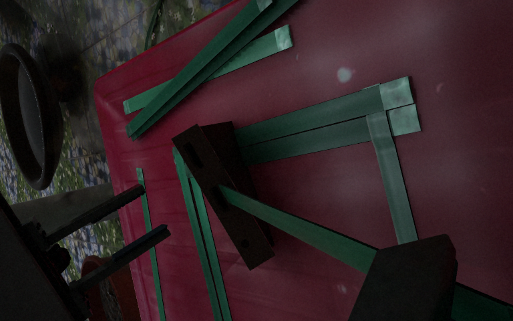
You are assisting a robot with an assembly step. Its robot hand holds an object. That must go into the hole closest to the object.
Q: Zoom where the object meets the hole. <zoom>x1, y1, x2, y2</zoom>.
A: <zoom>170, 150, 270, 250</zoom>
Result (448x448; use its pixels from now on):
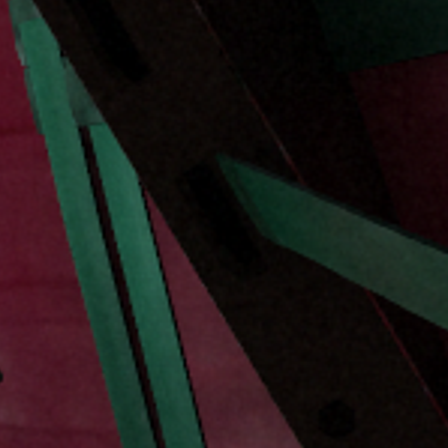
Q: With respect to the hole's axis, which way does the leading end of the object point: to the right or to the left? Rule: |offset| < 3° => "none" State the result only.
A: left
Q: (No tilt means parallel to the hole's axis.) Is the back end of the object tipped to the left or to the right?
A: right
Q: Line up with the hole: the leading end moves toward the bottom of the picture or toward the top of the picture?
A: down
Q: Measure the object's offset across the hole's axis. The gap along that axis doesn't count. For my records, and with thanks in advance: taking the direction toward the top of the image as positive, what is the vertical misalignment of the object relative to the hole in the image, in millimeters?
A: +5 mm
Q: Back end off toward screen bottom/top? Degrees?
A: Toward screen bottom, 2°
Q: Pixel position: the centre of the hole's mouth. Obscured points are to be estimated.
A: (219, 224)
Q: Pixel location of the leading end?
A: (240, 195)
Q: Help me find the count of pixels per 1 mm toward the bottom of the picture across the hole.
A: 6.2
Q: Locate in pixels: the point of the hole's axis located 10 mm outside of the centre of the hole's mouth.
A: (218, 230)
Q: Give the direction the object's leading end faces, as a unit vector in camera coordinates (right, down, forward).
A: [-0.29, -0.05, 0.96]
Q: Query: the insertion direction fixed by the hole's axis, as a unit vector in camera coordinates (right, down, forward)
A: [-0.06, -0.01, 1.00]
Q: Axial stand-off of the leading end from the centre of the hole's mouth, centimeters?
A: Unclear from nearly end-on: about 0 to 2.8 cm. A side view would settle it.
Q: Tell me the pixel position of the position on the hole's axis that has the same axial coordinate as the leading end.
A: (219, 226)
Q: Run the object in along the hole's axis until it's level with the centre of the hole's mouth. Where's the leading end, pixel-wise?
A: (240, 194)
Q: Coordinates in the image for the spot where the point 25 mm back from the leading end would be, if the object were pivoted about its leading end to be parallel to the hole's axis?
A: (238, 207)
